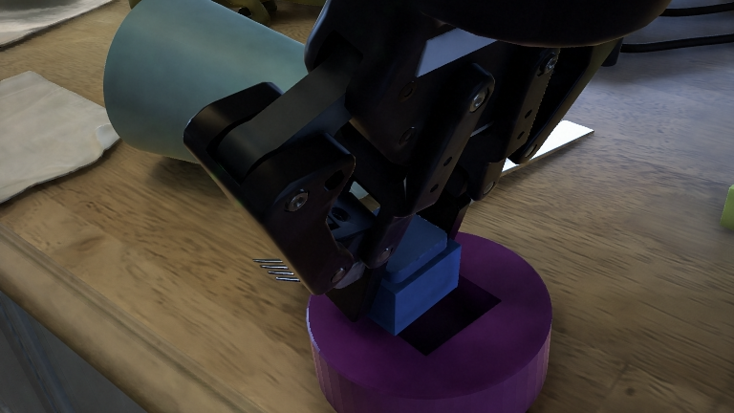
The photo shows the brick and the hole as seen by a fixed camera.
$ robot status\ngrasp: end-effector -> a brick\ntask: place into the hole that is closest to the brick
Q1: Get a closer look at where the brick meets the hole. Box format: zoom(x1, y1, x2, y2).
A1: zoom(200, 63, 550, 413)
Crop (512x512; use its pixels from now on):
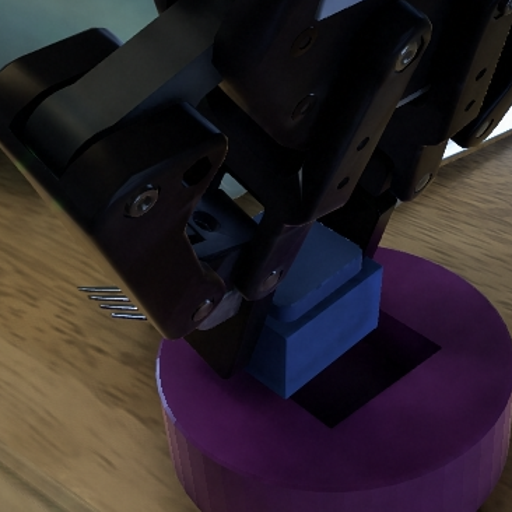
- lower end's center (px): [282, 327]
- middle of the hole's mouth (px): [332, 348]
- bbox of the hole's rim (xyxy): [225, 279, 442, 429]
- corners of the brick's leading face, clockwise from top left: [186, 328], [278, 263], [378, 326], [286, 401]
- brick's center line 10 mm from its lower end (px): [282, 296]
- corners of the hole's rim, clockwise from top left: [225, 349], [332, 279], [442, 347], [331, 429]
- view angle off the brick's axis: 45°
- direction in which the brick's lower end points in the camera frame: [0.02, 0.78, 0.63]
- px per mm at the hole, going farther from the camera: 2.9
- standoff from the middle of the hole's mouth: 4.4 mm
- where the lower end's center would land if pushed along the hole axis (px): [283, 340]
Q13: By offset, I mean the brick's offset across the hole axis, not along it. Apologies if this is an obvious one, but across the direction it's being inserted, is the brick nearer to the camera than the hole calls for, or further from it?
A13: further
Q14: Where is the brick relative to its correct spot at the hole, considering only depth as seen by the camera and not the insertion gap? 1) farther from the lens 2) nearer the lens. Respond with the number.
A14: 1
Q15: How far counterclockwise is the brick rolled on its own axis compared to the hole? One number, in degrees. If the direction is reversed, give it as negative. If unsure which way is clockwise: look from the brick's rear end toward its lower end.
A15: 5
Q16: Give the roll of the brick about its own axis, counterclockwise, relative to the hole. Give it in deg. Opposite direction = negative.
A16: 5
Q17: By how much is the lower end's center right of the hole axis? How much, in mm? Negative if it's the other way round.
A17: -11.5
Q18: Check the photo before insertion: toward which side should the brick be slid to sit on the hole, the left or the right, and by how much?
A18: The right, 11.5 mm
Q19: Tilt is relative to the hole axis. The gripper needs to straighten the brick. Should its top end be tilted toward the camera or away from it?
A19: away
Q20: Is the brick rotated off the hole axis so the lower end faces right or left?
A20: left
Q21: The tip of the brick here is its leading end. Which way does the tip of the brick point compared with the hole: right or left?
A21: Left
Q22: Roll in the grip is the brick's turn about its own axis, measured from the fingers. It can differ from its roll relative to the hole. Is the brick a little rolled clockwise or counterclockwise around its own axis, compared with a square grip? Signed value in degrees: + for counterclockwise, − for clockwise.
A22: 2
